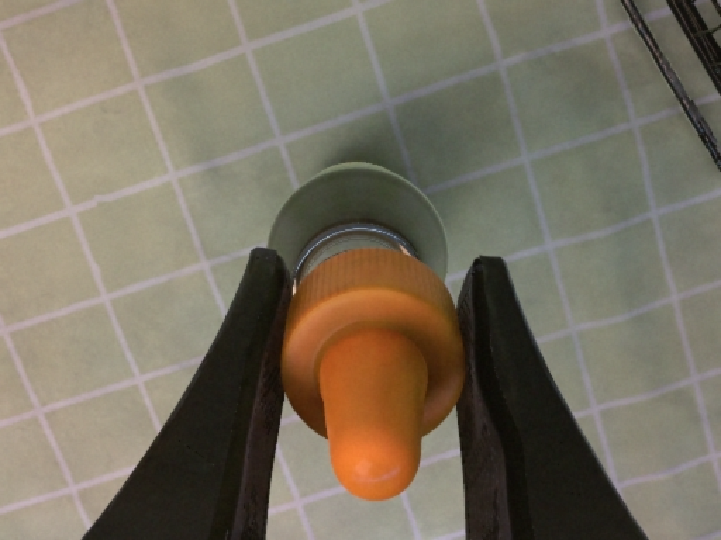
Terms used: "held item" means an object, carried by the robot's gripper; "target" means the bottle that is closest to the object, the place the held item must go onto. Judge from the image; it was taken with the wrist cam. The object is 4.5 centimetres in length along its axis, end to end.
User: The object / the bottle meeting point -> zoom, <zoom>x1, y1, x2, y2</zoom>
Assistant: <zoom>140, 190, 490, 540</zoom>
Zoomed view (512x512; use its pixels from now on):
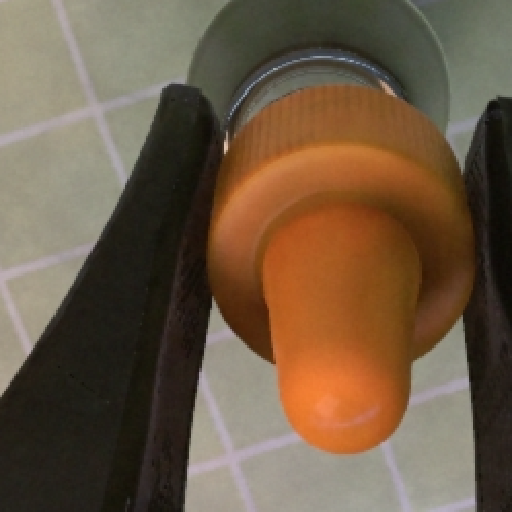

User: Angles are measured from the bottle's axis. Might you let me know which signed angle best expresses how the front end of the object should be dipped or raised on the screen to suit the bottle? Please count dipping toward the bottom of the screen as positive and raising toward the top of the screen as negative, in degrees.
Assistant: +10°

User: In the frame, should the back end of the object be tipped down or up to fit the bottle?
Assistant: up

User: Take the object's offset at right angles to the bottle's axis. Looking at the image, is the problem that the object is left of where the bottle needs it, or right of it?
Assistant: It's right of it.

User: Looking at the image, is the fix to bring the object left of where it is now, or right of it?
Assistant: The fix is to bring it left.

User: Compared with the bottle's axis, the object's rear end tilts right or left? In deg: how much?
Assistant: 1 degree left

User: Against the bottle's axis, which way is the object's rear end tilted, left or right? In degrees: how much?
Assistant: 1 degree left

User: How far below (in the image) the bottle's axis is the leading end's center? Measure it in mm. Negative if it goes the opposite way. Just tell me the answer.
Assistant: -0.1

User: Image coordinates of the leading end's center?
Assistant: (339, 199)

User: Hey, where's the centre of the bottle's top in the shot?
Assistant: (320, 154)

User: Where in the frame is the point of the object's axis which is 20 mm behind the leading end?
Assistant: (341, 278)

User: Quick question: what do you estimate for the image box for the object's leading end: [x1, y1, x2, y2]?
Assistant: [215, 82, 463, 308]

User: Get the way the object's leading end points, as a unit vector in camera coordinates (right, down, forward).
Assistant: [0.00, -0.34, 0.94]

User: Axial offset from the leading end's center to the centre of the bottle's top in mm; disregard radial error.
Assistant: Can't tell exactly from nearly end-on: probably 23 to 39 mm. A side view would help.

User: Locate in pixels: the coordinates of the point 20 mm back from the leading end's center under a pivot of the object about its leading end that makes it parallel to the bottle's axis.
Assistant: (344, 248)

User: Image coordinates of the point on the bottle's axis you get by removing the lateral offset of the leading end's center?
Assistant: (322, 200)

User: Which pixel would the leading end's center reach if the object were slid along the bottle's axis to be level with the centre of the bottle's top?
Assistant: (334, 153)
